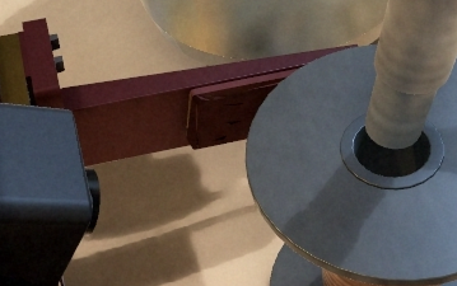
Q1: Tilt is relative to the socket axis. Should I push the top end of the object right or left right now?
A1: Left
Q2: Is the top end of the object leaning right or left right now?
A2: Right
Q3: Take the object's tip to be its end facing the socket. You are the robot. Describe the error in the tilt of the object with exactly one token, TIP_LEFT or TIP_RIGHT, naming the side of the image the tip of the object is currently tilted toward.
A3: TIP_LEFT
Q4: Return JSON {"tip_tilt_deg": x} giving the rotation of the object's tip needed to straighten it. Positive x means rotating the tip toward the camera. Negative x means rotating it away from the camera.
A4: {"tip_tilt_deg": 4}
